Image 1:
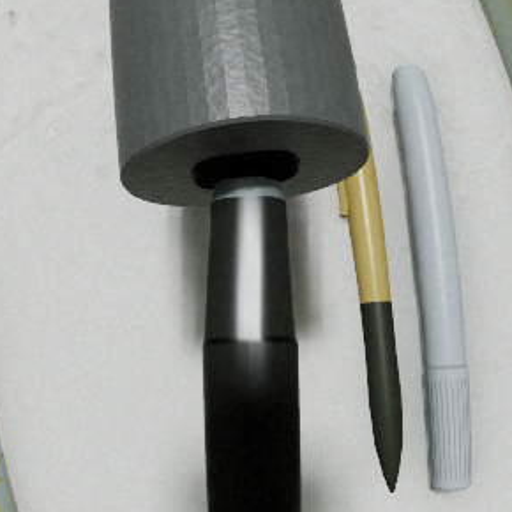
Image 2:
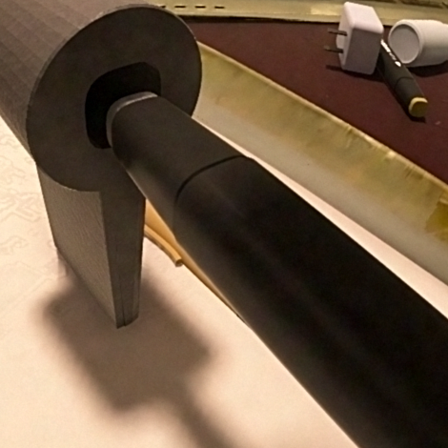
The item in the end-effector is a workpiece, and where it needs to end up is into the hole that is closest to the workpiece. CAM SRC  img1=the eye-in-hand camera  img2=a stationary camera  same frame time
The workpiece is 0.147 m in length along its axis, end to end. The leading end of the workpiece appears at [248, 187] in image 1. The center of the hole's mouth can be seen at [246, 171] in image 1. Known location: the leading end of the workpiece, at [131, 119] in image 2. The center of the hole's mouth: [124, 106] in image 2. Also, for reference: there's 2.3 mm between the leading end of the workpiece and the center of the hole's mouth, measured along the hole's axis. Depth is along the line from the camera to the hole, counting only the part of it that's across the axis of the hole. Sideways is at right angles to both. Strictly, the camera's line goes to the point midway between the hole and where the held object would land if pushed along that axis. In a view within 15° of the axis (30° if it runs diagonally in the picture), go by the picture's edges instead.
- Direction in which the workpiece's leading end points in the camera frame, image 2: [-0.51, -0.49, 0.71]
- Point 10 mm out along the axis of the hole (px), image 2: [157, 131]
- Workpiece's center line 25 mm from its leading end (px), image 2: [214, 199]
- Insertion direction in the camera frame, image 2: [-0.59, -0.47, 0.65]
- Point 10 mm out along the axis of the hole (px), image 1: [253, 230]
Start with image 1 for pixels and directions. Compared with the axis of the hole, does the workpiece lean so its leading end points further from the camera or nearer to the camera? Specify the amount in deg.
1.3° further
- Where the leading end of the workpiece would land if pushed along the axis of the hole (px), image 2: [125, 113]
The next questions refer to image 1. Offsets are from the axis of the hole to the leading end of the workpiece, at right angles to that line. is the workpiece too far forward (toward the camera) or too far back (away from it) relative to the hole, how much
too far back, 1.6 mm
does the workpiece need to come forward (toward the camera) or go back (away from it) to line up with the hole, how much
forward, 1.6 mm
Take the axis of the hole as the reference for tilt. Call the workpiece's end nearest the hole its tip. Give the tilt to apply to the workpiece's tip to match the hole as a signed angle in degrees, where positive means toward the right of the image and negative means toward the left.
-5.5°
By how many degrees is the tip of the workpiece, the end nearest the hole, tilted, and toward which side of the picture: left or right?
5.5° to the right
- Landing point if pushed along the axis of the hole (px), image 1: [246, 174]
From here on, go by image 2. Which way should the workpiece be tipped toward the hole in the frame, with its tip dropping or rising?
dropping
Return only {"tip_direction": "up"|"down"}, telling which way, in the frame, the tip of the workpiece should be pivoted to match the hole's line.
{"tip_direction": "down"}
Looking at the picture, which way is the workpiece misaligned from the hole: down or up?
Down
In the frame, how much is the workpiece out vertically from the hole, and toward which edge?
1.0 mm, toward the bottom edge
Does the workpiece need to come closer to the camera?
Yes.
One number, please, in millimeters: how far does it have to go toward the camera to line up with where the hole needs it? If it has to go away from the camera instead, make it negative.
+1.3 mm
